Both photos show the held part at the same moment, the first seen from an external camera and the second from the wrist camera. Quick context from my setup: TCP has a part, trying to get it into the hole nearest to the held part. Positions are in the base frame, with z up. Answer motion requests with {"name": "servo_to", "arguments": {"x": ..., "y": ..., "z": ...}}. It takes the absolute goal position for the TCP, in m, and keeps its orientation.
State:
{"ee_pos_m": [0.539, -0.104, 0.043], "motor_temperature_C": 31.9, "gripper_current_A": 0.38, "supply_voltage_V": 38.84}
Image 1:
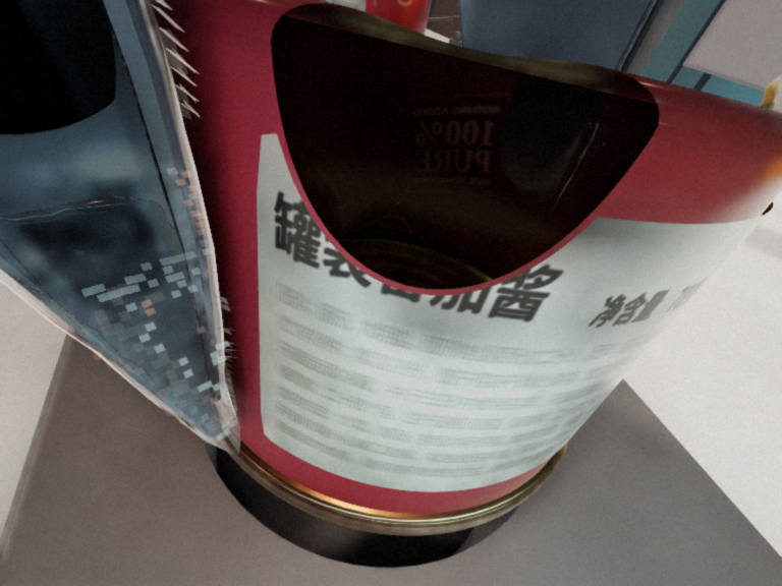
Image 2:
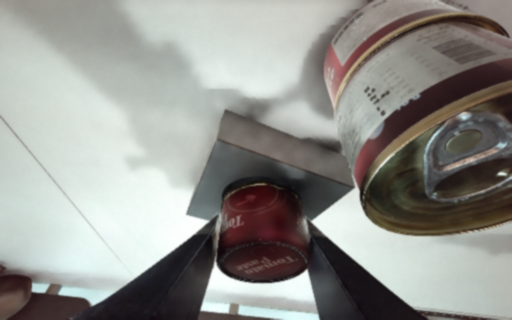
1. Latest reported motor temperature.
31.9 C
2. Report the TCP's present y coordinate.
-0.104
